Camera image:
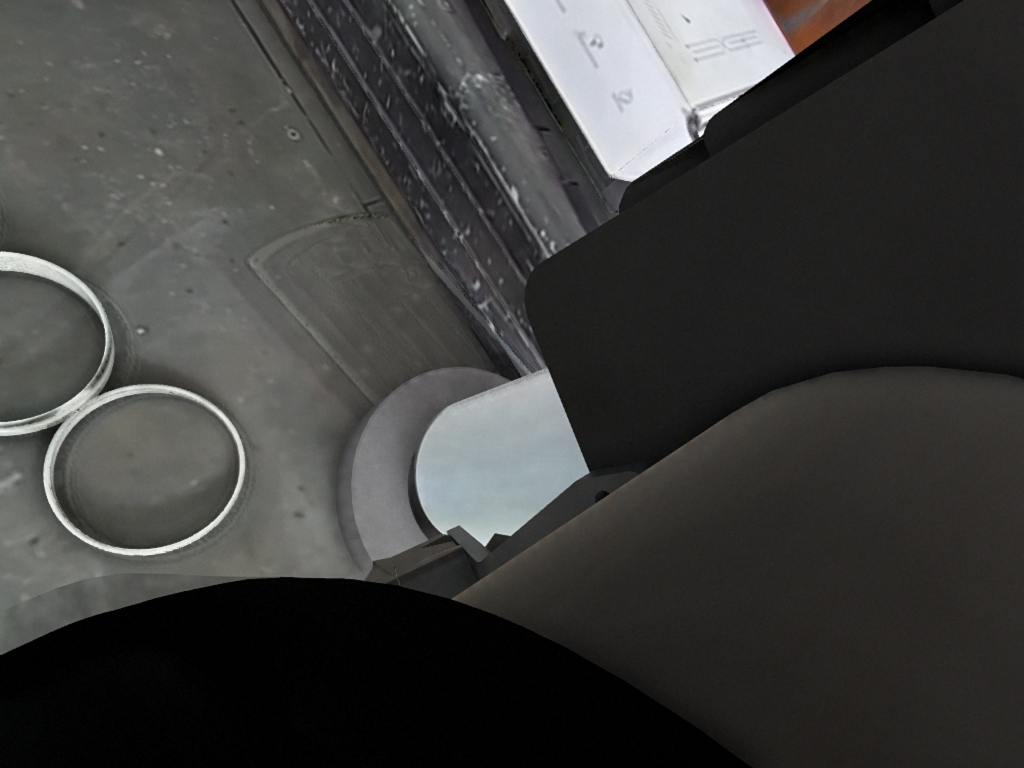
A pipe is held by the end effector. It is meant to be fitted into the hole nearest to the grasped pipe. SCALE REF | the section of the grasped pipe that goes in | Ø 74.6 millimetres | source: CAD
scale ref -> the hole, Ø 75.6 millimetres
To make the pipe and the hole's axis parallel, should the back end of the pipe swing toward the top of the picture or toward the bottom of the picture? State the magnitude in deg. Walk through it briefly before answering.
Leading end at (479, 470)
50 mm back along its center line: (533, 462)
If it were straight, that would be at (530, 453)
The difference has a component of 9.3 px toward the bottom of the picture
At about 2.27 px/mm, that's 9.3 / 2.27 = 4.1 mm
Its back end leans asin(4.1 / 50) = 5° that way, so its leading end points toward the top of the picture
Final answer: 5° up
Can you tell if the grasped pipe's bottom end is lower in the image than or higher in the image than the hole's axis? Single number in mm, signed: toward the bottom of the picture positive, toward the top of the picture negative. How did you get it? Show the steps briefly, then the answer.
Leading end at (479, 470), hole at (475, 485)
Gap along the axis ≈ 7.9 mm
Pushed straight in, it lands at (473, 473)
Its miss has a component of 12.7 px toward the top of the picture
Scale that way ≈ 1.93 px/mm
Offset = 12.7 / 1.93 = 6.6 mm
Final answer: -6.6
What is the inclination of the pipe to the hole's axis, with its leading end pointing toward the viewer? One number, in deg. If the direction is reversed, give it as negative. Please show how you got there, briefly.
If it were straight, the pipe would be seen about 28° from end-on
It's seen about 29° from end-on
Its back end leans 29 - 28 = 1° away from the viewer, so its leading end points toward the viewer
Final answer: 1
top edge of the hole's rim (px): (454, 416)
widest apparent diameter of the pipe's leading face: 146 px
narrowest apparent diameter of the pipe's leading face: 126 px
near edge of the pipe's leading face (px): (414, 491)
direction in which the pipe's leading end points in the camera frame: [-0.52, 0.20, 0.83]
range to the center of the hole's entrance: 32.1 cm
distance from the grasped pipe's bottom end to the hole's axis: 6.6 mm
